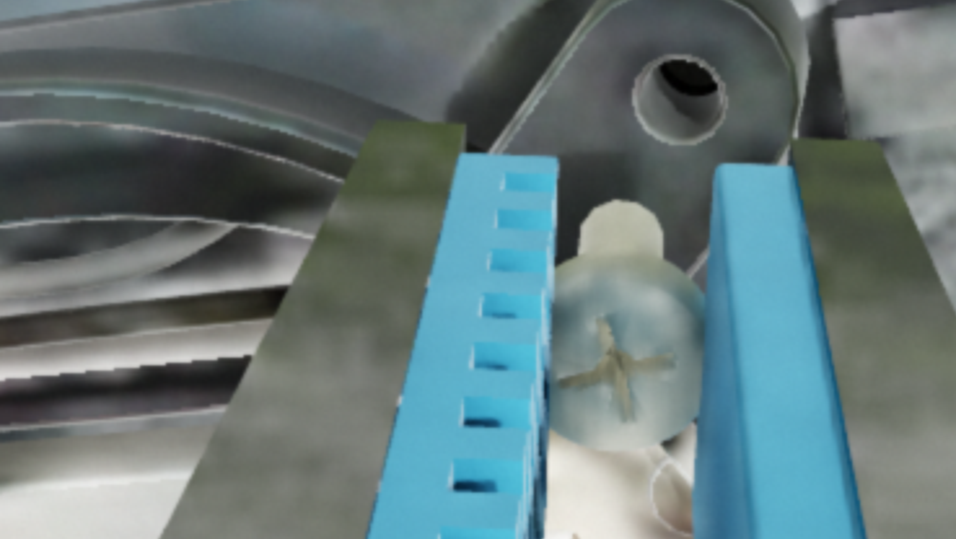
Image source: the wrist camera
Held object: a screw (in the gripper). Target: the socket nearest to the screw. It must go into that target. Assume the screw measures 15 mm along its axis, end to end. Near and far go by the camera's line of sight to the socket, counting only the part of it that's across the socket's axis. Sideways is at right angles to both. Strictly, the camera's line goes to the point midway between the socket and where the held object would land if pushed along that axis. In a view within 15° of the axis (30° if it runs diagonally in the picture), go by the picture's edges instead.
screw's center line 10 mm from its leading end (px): [618, 320]

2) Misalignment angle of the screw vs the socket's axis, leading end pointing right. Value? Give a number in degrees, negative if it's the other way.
-7

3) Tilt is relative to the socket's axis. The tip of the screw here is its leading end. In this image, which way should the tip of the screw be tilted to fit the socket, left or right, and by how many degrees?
Right, 7 degrees

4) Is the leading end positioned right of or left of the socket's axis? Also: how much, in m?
0.0002 m left
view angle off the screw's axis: 21°
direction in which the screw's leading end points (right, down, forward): [0.02, -0.44, 0.90]
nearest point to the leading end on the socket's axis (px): [657, 155]

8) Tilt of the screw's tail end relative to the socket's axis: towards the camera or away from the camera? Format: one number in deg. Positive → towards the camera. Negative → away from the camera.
+3

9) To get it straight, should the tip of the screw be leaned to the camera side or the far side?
Lean it 3° to the camera side.
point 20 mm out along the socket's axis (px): [620, 248]

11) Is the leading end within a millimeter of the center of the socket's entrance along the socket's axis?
no
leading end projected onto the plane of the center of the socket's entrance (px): [645, 177]
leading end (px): [621, 236]

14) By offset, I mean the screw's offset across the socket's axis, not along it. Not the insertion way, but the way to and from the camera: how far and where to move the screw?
4.5 mm closer to the camera
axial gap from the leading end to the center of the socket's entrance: 0.0083 m
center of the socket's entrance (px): [679, 100]
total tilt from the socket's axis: 8°
